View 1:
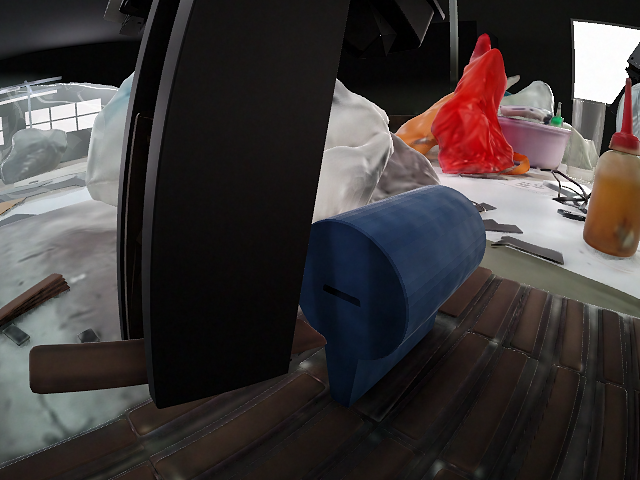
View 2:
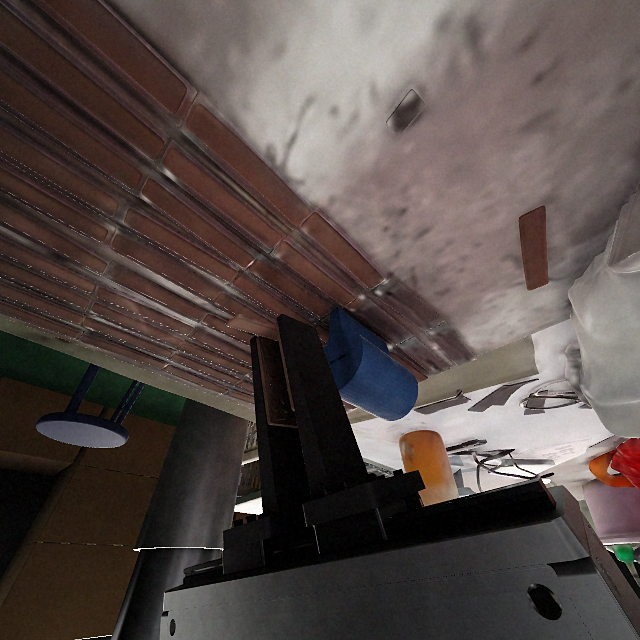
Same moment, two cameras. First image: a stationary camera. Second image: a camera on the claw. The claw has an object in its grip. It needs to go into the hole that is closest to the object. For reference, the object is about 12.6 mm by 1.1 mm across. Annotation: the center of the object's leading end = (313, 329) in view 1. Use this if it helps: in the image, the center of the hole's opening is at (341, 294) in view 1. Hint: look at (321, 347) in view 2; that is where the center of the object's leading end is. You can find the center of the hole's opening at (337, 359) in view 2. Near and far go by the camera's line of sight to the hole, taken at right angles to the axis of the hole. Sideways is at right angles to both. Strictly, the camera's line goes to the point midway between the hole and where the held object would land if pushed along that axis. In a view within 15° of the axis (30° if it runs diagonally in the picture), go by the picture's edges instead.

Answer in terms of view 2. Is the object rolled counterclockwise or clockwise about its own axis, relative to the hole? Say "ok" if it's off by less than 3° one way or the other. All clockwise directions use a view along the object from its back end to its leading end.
clockwise

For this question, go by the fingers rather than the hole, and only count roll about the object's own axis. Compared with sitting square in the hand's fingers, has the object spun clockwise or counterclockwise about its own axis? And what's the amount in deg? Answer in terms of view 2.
clockwise, 9°

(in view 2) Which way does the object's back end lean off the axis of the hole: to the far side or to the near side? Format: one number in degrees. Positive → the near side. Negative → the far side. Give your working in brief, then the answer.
If it were straight, the object would be seen about 55° from end-on
It's seen about 41° from end-on
Its back end leans 55 - 41 = 14° to the near side, so its leading end points to the far side
Final answer: 14

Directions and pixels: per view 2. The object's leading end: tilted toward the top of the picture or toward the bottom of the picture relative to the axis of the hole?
up

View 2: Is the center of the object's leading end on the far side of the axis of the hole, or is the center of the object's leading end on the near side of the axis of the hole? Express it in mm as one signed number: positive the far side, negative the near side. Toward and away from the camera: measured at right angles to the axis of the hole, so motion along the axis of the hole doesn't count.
4.2

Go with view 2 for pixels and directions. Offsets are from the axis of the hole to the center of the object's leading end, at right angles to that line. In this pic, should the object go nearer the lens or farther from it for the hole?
Nearer
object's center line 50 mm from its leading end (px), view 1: (106, 361)
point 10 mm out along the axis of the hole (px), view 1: (315, 309)
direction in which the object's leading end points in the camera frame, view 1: [0.71, 0.03, 0.70]
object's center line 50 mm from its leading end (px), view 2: (257, 327)
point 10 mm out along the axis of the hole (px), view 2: (326, 353)
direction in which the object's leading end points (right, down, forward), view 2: [0.63, 0.27, 0.73]
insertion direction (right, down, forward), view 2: [0.71, 0.48, 0.52]
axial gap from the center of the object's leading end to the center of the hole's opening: 12.3 mm
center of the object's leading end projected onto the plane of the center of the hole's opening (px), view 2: (334, 355)
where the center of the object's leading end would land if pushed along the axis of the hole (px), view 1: (345, 309)
